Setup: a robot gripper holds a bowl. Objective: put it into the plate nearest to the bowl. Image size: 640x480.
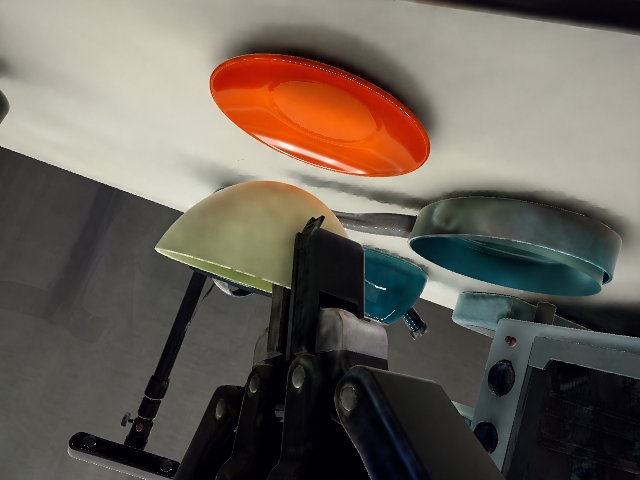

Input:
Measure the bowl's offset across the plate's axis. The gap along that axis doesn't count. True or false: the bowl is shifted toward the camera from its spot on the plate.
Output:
True
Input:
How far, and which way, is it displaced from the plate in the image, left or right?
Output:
3 mm left
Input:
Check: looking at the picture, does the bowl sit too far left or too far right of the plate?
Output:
Too far left
